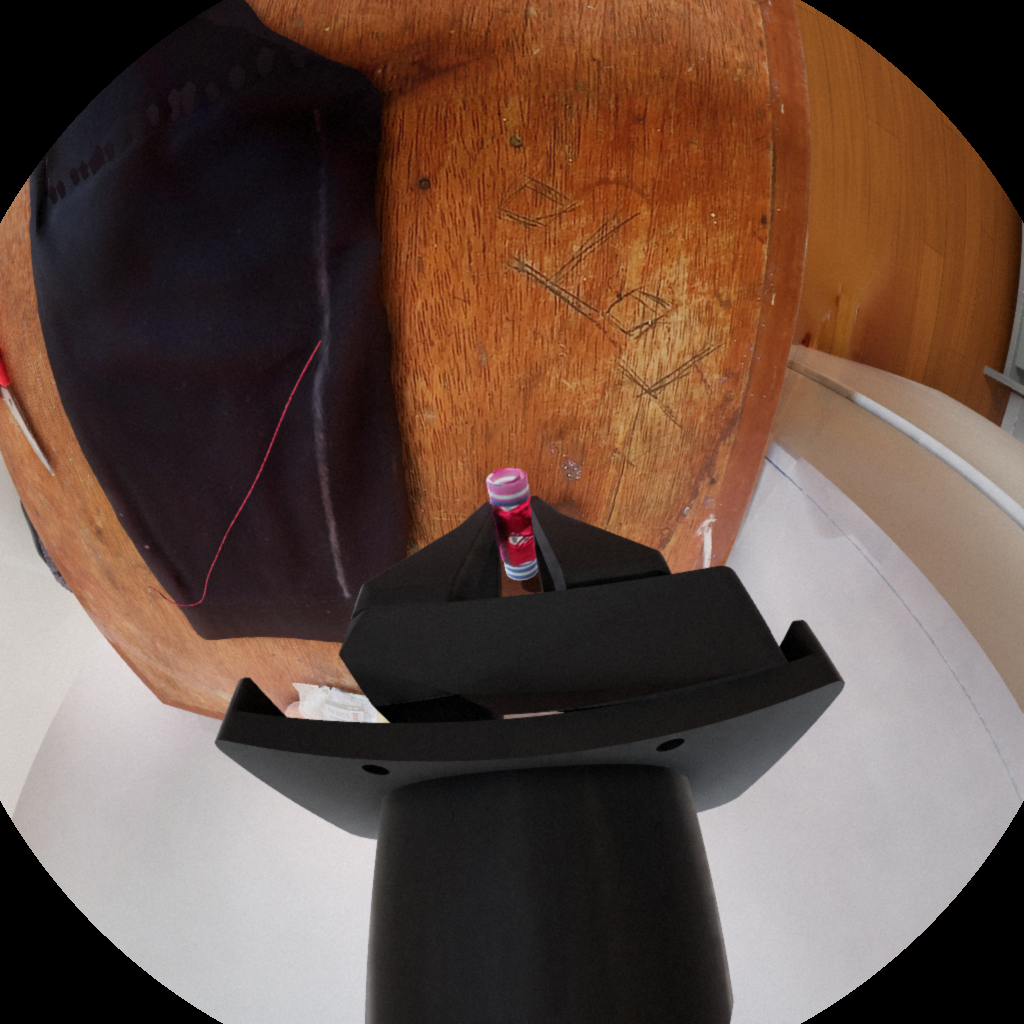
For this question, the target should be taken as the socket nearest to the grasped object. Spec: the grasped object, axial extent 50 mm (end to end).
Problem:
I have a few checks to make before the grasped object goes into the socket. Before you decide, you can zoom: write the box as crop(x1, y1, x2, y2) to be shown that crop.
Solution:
crop(430, 430, 620, 620)
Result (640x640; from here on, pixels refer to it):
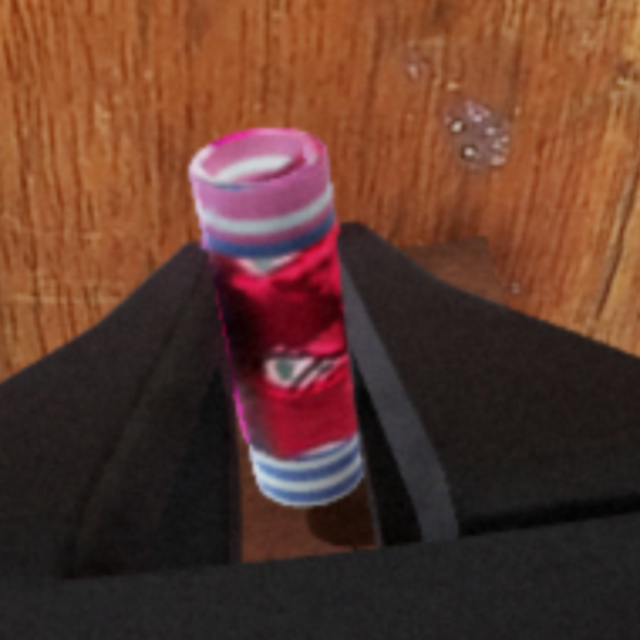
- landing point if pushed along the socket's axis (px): (319,522)
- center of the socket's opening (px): (364,511)
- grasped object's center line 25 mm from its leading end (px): (287,333)
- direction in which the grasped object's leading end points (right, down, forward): [0.12, 0.70, 0.70]
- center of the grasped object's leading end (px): (310,472)

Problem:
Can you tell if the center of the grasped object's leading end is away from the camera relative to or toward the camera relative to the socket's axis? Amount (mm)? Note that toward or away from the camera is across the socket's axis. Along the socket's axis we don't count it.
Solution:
1 mm toward
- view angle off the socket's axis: 46°
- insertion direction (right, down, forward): [0.14, 0.82, 0.56]

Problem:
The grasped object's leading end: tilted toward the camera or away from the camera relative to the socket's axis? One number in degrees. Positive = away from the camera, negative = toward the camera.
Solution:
11

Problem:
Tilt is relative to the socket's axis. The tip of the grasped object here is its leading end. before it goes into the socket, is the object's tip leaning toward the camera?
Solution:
no
